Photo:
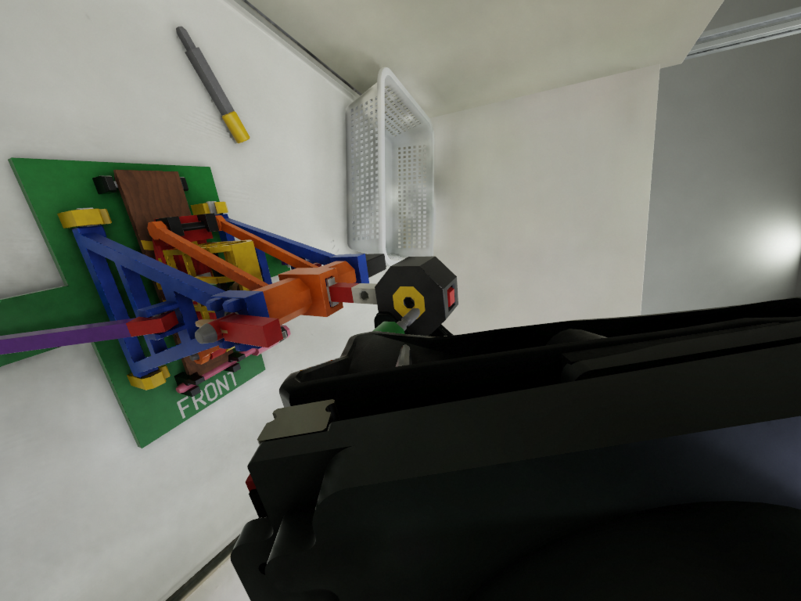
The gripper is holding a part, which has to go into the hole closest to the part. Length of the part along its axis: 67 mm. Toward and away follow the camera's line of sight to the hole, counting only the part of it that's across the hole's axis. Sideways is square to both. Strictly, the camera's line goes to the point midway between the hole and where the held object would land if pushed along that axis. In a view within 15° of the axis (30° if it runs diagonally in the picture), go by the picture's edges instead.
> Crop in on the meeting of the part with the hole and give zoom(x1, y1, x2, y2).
zoom(400, 280, 500, 380)
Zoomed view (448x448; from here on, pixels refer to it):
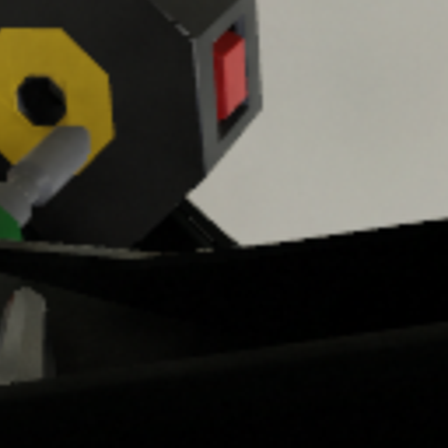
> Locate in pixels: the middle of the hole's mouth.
(40, 101)
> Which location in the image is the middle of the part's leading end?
(80, 135)
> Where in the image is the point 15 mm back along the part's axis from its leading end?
(33, 180)
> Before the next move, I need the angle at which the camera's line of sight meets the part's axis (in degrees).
32.5
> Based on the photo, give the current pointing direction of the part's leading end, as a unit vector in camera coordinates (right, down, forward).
[0.43, -0.35, 0.83]
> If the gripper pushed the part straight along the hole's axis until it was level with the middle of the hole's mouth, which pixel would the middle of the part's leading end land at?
(111, 106)
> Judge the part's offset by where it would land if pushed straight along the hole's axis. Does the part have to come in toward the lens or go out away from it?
out
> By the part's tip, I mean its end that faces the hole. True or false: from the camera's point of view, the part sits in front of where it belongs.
True
